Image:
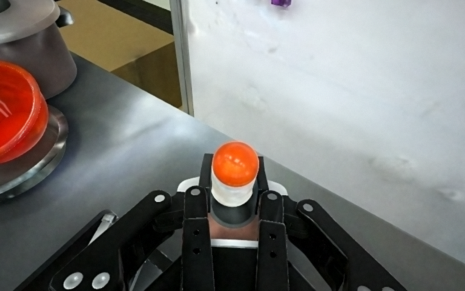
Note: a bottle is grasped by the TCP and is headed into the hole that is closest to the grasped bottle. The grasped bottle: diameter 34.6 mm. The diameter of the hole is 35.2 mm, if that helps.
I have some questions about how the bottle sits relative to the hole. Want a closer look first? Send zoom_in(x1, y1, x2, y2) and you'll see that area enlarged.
zoom_in(160, 110, 320, 270)
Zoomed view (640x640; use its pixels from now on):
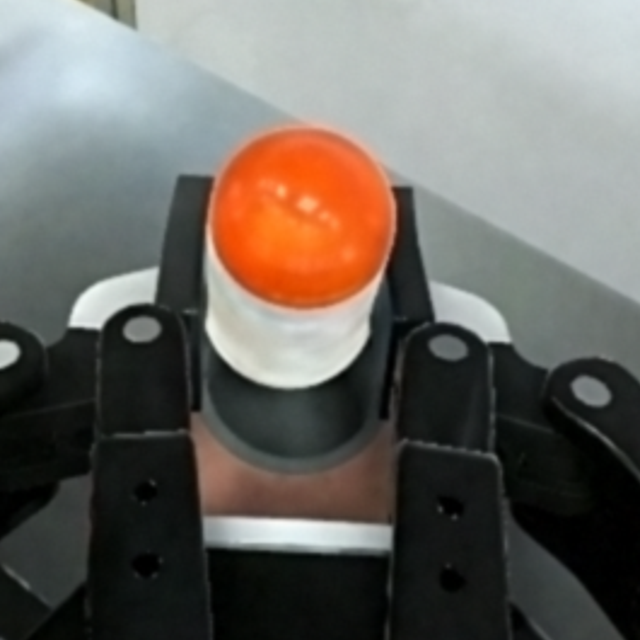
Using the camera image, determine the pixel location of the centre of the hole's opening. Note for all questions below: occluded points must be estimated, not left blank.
(292, 372)
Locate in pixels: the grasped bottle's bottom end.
(287, 304)
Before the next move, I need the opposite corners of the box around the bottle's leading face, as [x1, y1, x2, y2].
[204, 225, 371, 389]
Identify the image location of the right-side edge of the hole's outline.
(377, 388)
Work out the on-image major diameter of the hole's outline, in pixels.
173
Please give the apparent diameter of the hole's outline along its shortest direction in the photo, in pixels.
160
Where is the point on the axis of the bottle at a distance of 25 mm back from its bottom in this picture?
(294, 263)
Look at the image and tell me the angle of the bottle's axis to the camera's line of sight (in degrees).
16.9
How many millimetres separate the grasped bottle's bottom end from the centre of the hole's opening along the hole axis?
9.8 mm
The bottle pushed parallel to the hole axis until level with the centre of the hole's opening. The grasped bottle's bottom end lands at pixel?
(284, 327)
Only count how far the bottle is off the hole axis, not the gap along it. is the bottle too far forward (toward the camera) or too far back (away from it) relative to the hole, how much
too far back, 9.7 mm
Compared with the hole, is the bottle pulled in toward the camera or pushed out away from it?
Pushed out
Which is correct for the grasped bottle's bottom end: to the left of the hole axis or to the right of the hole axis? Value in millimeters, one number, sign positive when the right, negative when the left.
-3.4
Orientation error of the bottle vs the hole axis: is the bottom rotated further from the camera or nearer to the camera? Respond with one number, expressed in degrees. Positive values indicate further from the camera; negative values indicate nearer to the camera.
12.9
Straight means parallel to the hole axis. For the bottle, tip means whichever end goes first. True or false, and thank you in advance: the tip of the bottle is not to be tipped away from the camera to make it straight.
True
